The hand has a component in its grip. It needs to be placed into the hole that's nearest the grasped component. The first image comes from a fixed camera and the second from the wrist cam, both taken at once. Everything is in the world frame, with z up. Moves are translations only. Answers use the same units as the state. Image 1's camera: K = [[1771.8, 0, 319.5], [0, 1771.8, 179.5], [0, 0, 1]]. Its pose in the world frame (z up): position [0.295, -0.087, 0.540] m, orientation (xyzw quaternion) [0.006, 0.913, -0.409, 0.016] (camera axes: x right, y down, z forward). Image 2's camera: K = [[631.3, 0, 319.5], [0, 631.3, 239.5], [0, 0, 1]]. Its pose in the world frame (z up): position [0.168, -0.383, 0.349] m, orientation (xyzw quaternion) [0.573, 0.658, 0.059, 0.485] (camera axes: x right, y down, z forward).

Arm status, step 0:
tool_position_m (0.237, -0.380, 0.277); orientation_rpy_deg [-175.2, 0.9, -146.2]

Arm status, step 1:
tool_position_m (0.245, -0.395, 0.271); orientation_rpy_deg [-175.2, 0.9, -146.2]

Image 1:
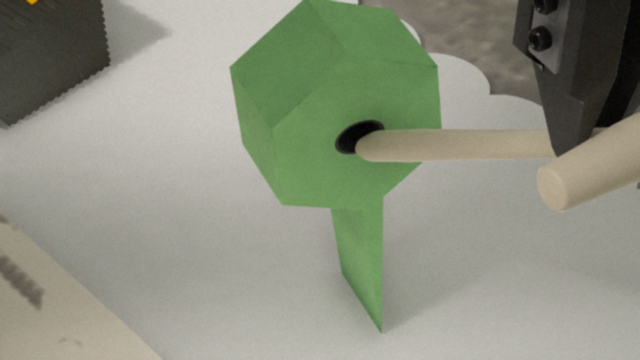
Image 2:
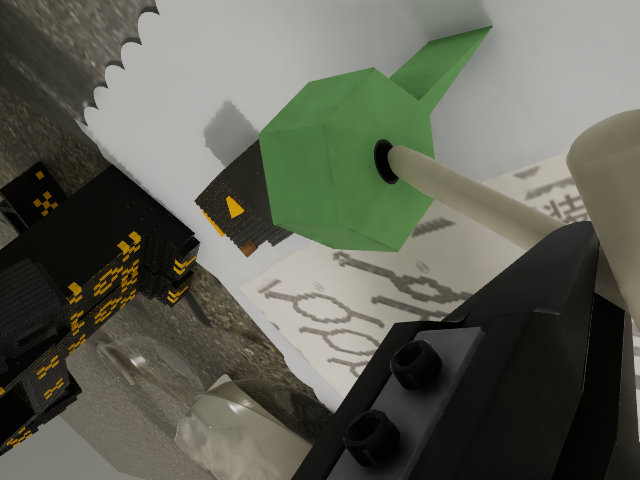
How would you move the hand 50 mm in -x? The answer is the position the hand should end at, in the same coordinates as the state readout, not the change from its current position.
(0.195, -0.395, 0.271)
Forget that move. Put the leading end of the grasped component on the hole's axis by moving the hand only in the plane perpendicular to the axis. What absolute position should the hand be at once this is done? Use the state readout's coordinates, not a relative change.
(0.245, -0.395, 0.271)
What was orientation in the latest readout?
[-175.2, 0.9, -146.2]
